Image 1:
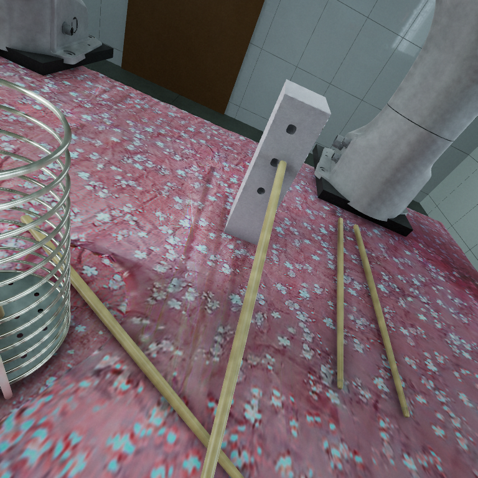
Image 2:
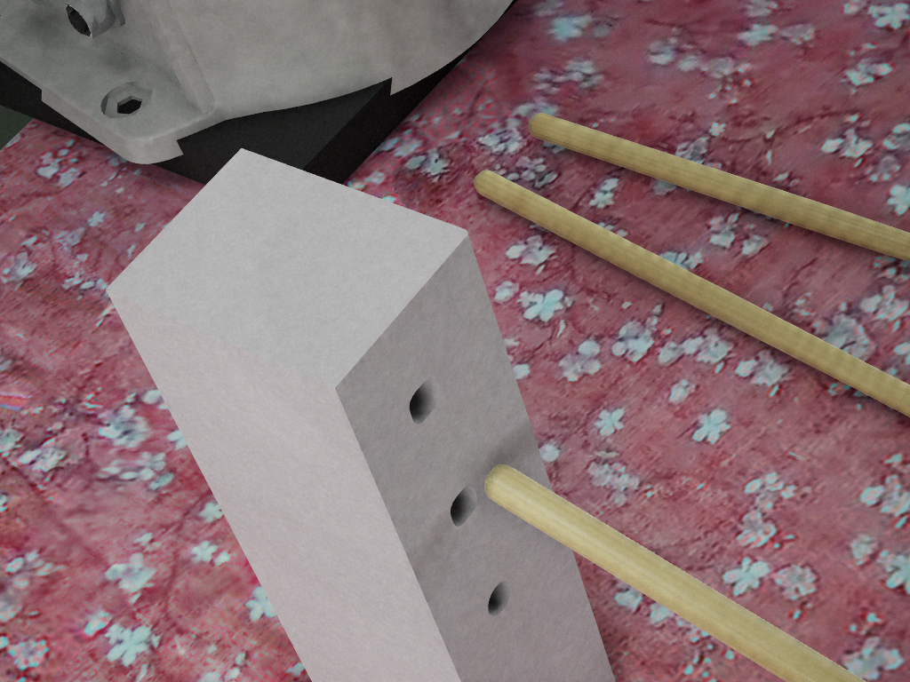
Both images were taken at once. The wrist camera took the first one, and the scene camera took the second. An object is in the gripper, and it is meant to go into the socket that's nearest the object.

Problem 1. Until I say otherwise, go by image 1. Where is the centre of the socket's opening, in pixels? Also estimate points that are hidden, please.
(274, 162)
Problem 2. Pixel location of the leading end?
(282, 162)
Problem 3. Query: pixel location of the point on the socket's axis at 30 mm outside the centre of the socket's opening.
(273, 177)
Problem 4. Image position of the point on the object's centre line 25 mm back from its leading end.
(278, 181)
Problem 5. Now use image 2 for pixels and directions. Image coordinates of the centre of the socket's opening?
(463, 505)
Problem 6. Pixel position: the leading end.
(489, 475)
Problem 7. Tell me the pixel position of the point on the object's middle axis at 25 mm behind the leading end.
(596, 541)
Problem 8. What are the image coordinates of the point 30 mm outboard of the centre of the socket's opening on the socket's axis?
(589, 562)
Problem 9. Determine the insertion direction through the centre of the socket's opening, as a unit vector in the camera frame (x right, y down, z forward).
[-0.78, -0.31, 0.54]
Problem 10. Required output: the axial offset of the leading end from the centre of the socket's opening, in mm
3.2 mm
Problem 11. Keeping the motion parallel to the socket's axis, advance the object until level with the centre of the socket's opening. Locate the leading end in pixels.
(476, 470)
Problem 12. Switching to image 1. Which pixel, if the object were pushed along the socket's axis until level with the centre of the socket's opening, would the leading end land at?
(283, 161)
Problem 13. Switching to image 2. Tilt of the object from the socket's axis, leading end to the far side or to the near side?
Near side
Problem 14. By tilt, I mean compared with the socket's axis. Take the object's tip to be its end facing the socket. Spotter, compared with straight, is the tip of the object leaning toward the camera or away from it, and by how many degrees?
Toward the camera, 14°
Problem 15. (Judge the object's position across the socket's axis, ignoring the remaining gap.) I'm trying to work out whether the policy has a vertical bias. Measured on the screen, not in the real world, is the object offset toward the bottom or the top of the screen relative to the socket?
Top
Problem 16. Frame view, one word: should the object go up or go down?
down
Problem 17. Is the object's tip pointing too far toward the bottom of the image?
No
